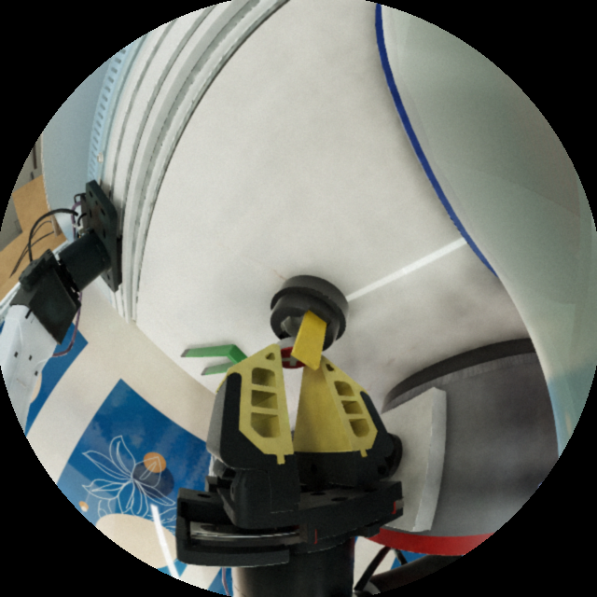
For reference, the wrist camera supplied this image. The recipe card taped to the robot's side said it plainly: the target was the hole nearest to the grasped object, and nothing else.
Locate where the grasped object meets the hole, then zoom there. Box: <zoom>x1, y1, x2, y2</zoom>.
<zoom>250, 270, 350, 370</zoom>
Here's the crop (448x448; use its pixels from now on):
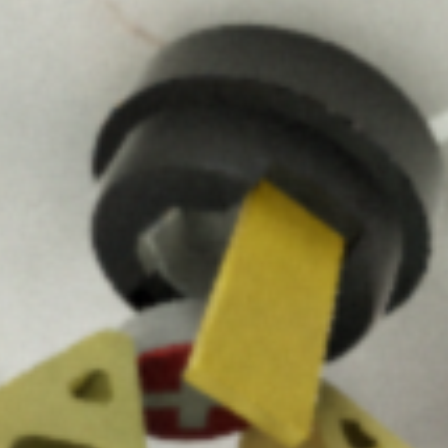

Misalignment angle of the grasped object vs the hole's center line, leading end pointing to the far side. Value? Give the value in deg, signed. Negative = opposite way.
8

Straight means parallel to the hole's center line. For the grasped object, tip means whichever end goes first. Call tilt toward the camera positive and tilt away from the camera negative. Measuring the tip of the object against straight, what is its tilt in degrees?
-8°

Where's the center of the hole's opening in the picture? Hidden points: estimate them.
(219, 285)

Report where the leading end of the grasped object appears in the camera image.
(190, 350)

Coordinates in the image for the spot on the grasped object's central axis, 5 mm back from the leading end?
(192, 380)

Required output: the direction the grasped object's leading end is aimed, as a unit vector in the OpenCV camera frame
[-0.09, -0.64, 0.76]

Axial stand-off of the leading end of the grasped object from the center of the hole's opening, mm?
11.4 mm

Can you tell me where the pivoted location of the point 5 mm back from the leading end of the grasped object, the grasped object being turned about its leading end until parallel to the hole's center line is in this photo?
(176, 379)

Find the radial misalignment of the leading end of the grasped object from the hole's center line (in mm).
0.4 mm
